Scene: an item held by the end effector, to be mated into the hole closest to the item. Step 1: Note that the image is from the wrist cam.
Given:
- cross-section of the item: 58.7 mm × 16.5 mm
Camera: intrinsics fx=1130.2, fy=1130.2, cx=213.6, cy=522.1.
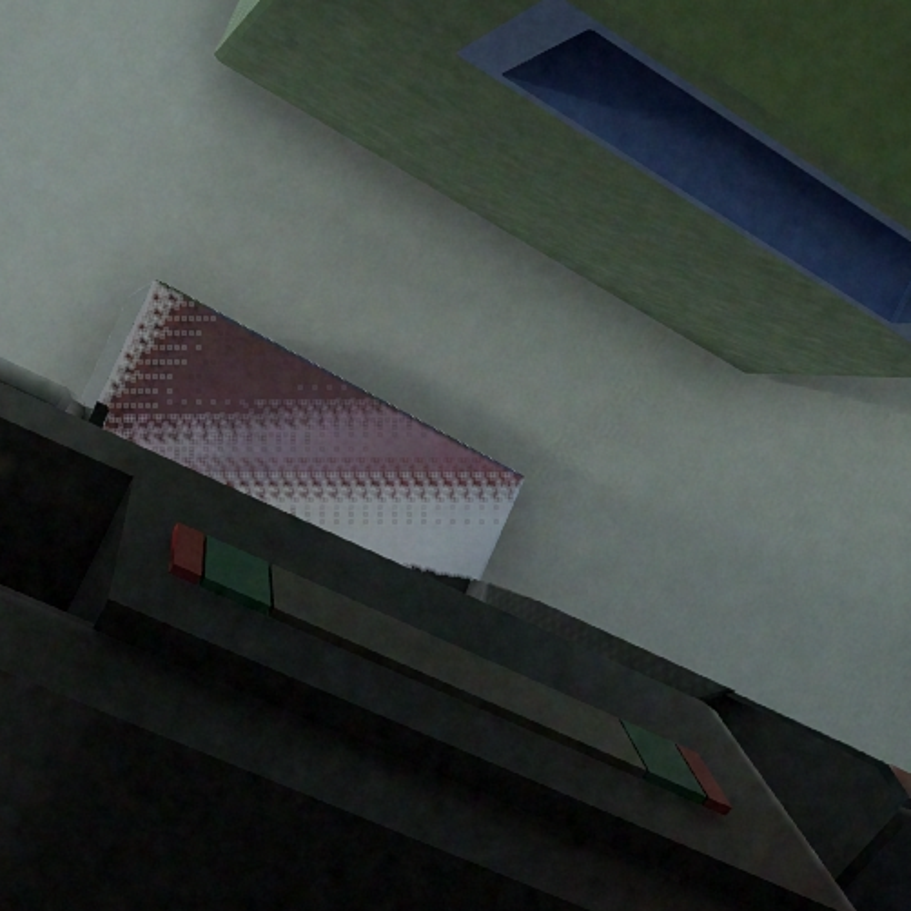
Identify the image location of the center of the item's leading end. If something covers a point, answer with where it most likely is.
[328, 385]

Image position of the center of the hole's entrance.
[762, 195]

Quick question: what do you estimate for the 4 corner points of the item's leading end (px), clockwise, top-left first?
[128, 294], [155, 277], [527, 476], [468, 474]

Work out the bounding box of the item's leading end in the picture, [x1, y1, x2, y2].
[128, 277, 527, 476]

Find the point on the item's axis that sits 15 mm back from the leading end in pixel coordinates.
[284, 483]

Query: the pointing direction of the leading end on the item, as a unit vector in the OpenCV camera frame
[0.41, -0.91, 0.06]

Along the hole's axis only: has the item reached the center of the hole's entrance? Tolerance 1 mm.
no

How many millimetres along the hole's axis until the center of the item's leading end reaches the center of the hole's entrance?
36.2 mm

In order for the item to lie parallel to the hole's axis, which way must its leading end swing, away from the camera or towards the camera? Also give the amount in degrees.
towards, 6 degrees

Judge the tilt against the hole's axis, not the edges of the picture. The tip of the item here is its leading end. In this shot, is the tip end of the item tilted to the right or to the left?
It's tilted to the left.

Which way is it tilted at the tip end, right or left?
left

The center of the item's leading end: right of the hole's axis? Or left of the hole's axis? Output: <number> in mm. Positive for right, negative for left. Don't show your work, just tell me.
-37.2

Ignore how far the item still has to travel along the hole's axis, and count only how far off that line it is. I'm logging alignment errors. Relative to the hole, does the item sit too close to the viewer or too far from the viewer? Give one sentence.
It sits too far from the viewer.

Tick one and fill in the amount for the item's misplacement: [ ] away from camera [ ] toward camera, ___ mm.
Away from camera, 25.4 mm
